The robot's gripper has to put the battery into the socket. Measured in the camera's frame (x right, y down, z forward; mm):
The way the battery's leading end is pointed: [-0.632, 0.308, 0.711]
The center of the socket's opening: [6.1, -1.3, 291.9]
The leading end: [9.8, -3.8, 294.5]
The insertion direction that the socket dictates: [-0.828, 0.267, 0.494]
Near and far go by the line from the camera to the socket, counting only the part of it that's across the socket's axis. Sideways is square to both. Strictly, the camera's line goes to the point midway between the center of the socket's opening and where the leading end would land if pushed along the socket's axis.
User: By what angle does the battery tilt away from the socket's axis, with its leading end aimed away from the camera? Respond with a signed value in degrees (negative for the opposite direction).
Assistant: 16
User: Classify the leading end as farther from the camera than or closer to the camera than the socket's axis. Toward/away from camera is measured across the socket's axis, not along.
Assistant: Farther
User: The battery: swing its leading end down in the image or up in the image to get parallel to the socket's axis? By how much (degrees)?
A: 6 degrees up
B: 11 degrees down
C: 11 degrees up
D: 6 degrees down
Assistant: A
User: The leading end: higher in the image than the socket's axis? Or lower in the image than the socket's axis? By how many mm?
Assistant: Higher, 1 mm
